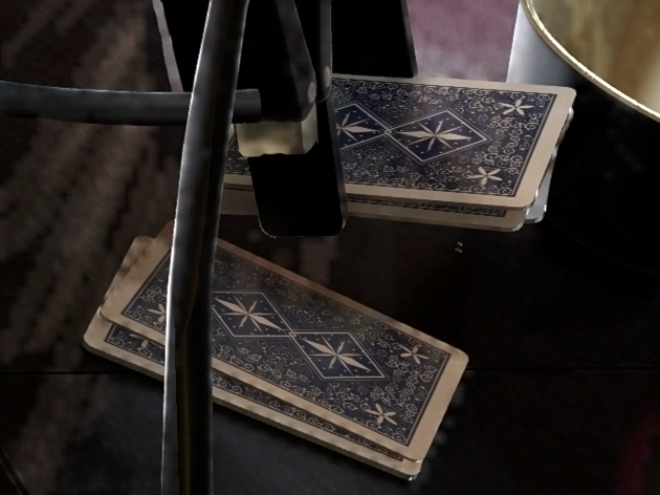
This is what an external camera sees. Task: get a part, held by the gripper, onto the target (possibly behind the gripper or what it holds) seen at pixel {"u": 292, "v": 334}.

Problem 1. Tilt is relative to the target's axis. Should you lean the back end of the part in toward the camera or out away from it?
away
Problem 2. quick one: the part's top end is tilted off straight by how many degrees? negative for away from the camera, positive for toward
+8.1°
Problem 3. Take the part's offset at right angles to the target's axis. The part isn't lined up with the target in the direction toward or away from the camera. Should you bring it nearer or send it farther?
Nearer
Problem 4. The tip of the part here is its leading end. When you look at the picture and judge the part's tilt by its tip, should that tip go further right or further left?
The tip should go further left.
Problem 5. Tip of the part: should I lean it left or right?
Left.
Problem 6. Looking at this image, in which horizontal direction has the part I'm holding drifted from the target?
To the right.
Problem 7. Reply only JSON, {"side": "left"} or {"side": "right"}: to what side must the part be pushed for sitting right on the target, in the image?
{"side": "left"}
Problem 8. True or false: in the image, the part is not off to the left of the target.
True
